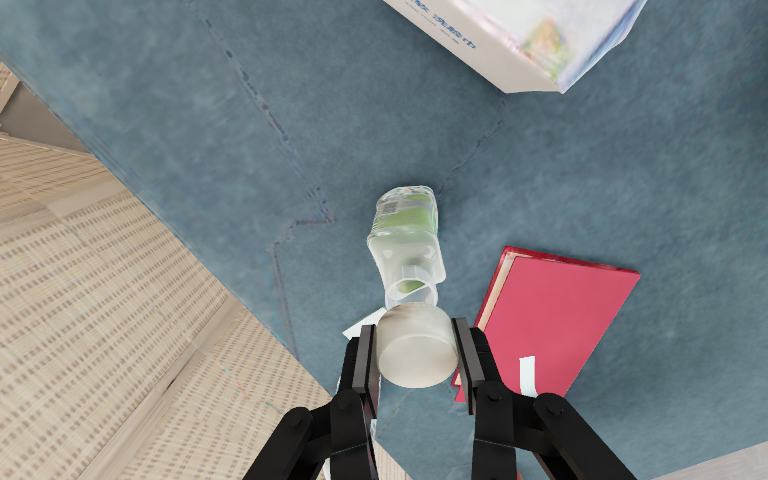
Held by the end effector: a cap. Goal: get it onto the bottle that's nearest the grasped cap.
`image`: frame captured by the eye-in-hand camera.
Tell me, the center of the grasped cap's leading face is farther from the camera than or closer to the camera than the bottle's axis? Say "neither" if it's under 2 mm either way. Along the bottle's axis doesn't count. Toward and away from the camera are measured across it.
closer
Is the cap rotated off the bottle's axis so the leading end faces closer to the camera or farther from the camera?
closer
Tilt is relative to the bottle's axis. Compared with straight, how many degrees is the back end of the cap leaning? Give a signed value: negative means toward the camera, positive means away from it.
+7°
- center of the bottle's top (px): [410, 299]
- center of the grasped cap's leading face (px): [414, 330]
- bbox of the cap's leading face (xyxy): [376, 301, 451, 356]
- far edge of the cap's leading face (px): [416, 356]
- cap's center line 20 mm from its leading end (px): [417, 363]
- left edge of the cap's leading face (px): [376, 334]
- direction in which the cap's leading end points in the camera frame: [0.00, -0.50, 0.86]
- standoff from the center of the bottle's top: 36.8 mm
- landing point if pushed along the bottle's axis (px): [409, 291]
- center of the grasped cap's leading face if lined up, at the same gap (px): [415, 340]
